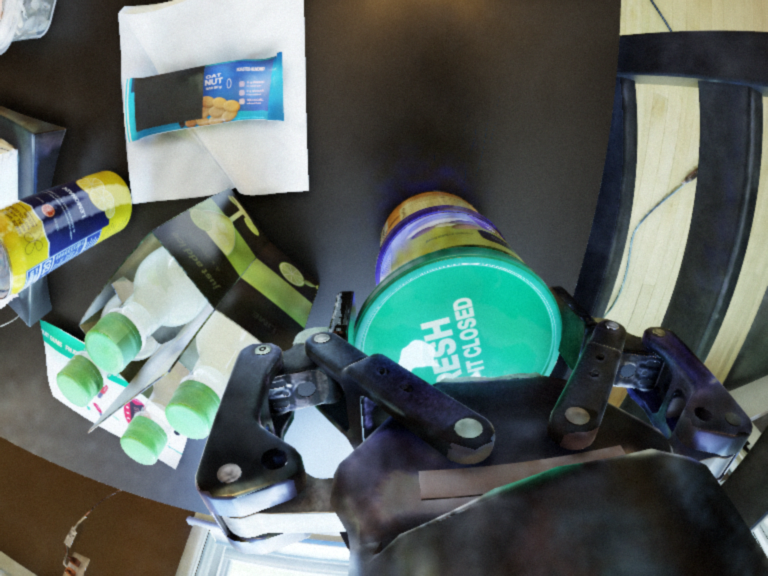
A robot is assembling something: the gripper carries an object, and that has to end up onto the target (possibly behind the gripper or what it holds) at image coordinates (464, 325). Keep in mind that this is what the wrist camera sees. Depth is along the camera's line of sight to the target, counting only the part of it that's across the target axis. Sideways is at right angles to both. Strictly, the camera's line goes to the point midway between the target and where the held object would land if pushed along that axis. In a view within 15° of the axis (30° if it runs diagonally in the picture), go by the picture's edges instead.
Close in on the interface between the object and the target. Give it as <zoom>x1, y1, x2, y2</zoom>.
<zoom>210, 140, 600, 530</zoom>
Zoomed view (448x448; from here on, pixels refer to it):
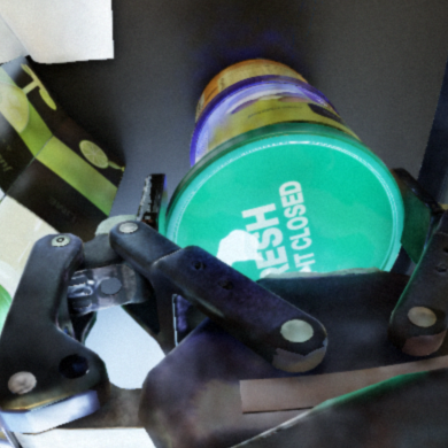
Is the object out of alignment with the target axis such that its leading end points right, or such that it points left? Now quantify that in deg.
Left, 0.2 deg
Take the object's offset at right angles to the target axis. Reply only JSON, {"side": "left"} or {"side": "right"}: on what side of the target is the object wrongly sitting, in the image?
{"side": "left"}
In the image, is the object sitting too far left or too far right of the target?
Left
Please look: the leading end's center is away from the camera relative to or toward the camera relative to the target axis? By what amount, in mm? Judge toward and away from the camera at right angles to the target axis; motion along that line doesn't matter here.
Toward, 7.9 mm
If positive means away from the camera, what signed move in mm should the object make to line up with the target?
+7.9 mm
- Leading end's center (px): (285, 238)
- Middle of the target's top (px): (291, 213)
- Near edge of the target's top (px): (264, 125)
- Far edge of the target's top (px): (312, 282)
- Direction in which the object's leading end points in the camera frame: [0.00, -0.43, 0.90]
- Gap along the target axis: 27.1 mm
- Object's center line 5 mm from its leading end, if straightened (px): (287, 246)
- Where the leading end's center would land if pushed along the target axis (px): (275, 201)
